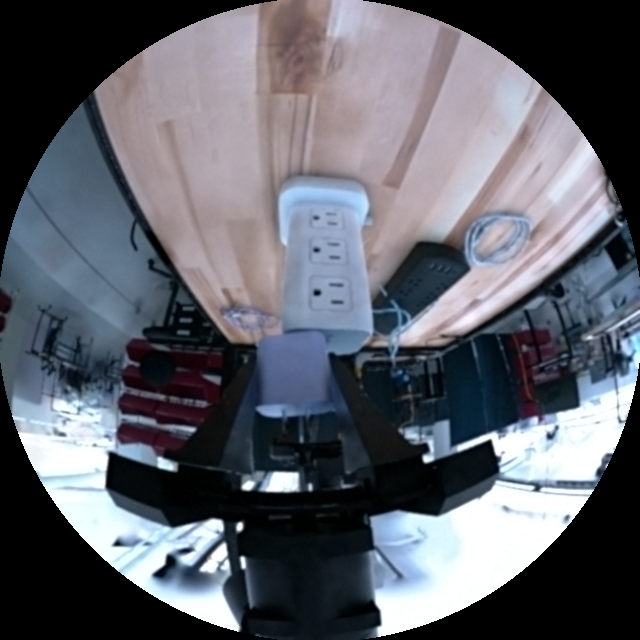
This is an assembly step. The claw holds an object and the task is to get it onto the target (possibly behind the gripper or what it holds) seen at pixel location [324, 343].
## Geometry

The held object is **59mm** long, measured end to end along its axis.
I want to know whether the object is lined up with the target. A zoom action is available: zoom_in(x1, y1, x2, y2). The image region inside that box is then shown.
zoom_in(140, 180, 480, 520)
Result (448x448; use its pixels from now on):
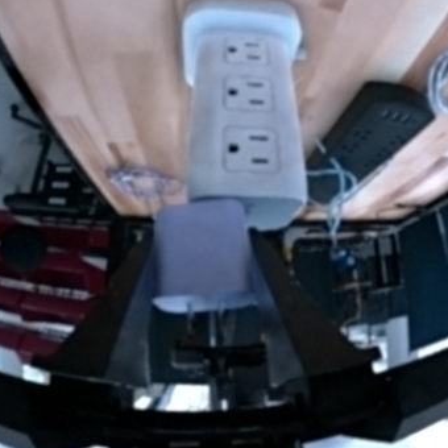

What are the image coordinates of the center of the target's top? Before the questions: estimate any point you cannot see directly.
(243, 215)

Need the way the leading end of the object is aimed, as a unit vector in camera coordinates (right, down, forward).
[-0.10, -0.79, 0.61]

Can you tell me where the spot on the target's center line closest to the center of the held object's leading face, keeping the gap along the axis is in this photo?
(243, 225)

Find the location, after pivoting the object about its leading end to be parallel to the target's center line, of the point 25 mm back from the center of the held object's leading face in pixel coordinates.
(199, 268)

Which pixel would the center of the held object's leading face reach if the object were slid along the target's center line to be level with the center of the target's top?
(201, 205)

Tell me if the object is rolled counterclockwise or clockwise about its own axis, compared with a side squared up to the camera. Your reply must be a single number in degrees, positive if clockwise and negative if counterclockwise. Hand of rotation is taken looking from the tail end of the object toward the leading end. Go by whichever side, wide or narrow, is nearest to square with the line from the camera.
-8.3

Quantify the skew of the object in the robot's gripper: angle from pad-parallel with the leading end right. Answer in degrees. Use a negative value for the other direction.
-1.3

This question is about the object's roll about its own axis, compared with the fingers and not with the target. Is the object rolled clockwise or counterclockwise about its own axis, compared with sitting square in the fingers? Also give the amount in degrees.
7.4 deg counterclockwise

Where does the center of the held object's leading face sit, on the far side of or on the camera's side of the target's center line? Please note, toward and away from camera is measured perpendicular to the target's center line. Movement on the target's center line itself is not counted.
Camera's side

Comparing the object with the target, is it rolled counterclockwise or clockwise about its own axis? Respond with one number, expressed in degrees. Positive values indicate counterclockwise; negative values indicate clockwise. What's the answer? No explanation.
+8.4

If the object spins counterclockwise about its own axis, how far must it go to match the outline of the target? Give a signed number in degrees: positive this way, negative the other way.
-8.4

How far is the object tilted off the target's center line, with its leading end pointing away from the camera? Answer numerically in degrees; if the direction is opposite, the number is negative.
+13.9

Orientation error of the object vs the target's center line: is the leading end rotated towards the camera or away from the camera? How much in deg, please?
13.9 deg away
